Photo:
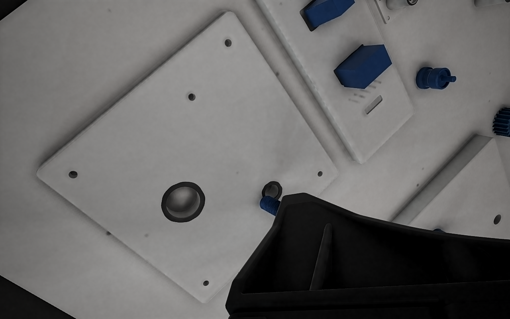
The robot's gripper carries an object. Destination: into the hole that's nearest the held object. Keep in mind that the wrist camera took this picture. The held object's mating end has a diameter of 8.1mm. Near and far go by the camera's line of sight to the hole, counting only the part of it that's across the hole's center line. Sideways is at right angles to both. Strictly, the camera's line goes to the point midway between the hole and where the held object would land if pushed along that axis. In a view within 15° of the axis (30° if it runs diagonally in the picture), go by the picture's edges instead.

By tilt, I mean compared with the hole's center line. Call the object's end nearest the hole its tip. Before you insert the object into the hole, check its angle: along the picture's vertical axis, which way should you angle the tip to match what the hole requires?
Up
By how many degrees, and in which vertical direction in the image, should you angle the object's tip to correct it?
10° up
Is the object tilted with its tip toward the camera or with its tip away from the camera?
It's tilted 7° with its tip toward the camera.
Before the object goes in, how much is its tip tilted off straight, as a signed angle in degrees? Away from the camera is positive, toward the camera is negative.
-7°
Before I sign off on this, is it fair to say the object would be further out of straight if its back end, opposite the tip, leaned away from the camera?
Yes
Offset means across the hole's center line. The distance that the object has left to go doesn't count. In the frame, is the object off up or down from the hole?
down
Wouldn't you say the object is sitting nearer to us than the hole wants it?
Yes
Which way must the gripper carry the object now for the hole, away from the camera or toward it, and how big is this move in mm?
Away from the camera, 1.3 mm.
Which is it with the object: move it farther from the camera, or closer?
Move it farther from the camera, 1.3 mm.
